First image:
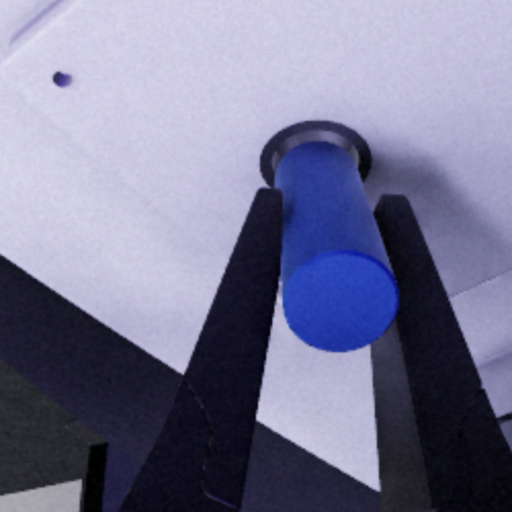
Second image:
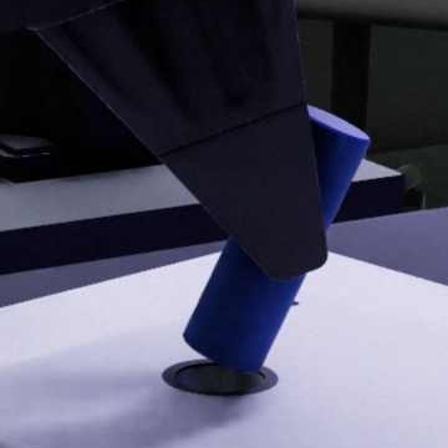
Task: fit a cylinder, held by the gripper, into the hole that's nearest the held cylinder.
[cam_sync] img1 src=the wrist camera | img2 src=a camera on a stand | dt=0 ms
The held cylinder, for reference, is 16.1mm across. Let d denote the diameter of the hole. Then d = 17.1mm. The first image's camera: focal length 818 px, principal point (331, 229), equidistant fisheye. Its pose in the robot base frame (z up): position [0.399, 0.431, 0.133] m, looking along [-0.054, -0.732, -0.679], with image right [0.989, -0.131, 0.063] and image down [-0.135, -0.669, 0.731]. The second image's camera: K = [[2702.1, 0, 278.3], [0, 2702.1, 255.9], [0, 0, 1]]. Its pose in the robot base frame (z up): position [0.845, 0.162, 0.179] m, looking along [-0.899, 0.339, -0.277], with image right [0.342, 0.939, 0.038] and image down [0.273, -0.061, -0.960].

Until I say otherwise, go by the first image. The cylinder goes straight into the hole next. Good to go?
Not yet. Tilt the cylinder's tail end 2.5° left and 23.2° away from the camera, pivoting on its leading end. Then push it straight in.
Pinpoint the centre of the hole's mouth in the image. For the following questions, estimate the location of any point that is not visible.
(315, 163)
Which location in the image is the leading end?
(316, 179)
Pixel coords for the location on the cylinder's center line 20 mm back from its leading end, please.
(325, 220)
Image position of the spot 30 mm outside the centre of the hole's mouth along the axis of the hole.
(324, 282)
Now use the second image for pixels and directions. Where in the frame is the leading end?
(220, 354)
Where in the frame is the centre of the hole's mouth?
(220, 376)
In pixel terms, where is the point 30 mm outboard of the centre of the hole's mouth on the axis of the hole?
(225, 223)
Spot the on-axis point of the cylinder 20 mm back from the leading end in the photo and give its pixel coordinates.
(265, 260)
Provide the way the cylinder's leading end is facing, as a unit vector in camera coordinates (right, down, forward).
[-0.43, 0.88, 0.20]
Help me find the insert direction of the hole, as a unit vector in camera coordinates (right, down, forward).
[-0.04, 0.96, 0.28]
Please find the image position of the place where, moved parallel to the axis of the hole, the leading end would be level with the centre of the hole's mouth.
(219, 376)
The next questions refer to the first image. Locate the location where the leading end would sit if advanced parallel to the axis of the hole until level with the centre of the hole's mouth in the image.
(315, 164)
